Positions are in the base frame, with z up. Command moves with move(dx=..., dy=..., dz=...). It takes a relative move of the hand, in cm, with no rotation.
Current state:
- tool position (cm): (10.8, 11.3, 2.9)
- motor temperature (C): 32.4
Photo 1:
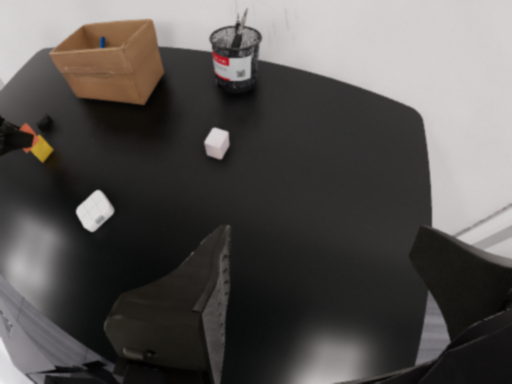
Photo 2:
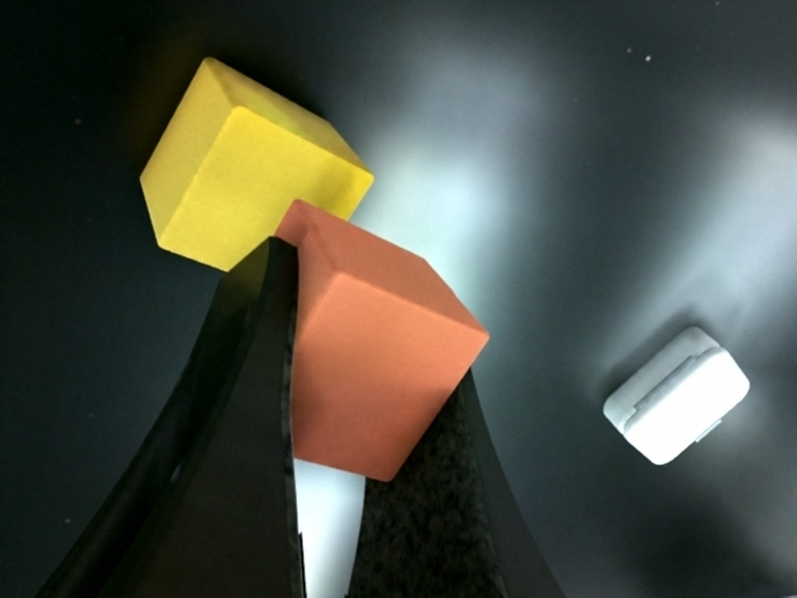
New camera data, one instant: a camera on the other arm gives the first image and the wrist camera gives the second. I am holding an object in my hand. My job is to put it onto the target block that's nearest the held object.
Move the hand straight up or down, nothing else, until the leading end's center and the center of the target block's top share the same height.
move(dx=0.0, dy=0.0, dz=-1.7)
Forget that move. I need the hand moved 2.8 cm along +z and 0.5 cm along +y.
move(dx=0.0, dy=0.5, dz=2.8)
